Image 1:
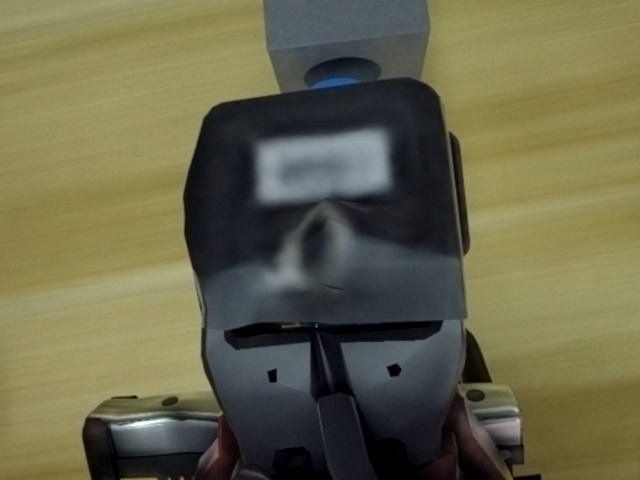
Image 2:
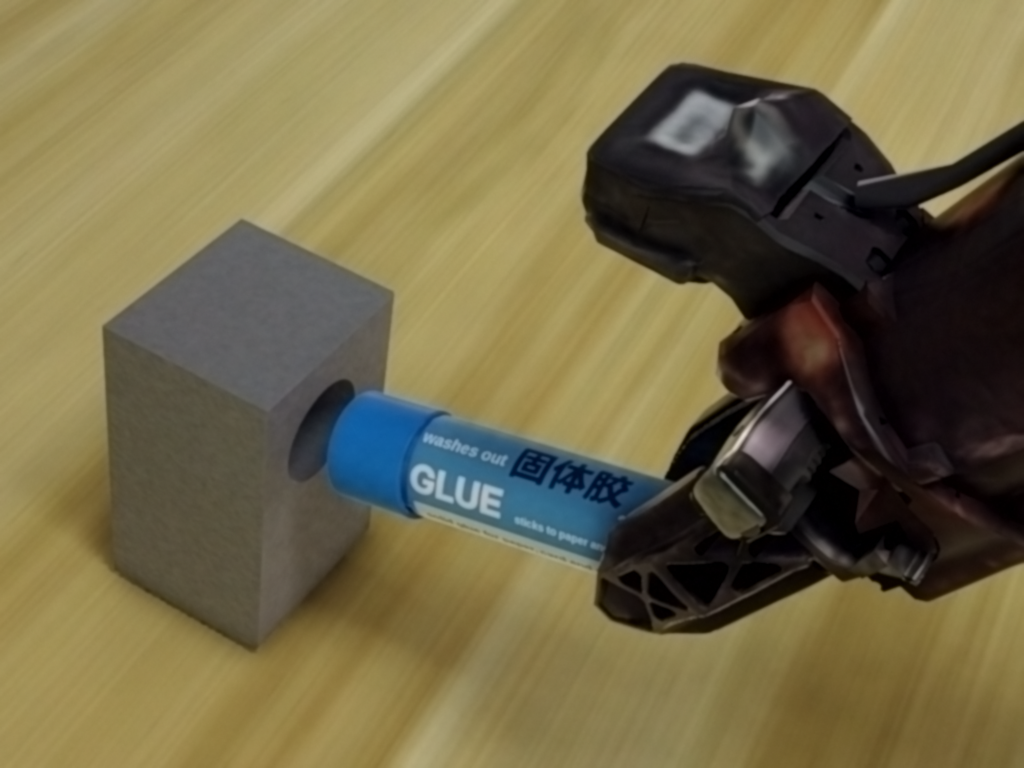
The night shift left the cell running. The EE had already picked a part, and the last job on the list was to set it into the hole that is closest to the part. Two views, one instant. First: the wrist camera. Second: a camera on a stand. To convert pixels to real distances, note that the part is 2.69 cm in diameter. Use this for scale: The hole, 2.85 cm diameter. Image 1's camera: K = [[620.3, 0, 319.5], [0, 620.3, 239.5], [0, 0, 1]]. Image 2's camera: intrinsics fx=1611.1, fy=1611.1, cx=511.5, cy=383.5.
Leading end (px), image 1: [338, 102]
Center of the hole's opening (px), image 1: [342, 76]
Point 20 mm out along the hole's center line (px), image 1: [348, 127]
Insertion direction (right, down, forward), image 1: [-0.09, -0.98, 0.20]
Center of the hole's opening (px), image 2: [322, 431]
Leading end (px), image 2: [359, 443]
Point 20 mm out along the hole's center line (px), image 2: [390, 466]
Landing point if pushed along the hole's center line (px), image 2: [317, 421]
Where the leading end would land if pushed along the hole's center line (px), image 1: [335, 70]

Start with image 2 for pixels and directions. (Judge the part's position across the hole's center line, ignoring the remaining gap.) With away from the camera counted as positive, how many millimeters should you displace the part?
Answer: 5.5 mm

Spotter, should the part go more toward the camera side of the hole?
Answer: No

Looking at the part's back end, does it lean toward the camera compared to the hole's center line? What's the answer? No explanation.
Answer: Yes

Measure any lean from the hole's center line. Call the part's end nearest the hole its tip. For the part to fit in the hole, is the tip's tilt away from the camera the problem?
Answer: Yes

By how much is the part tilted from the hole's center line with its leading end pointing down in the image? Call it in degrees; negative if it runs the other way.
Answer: +8

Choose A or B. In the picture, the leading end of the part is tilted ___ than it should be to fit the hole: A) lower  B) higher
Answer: A
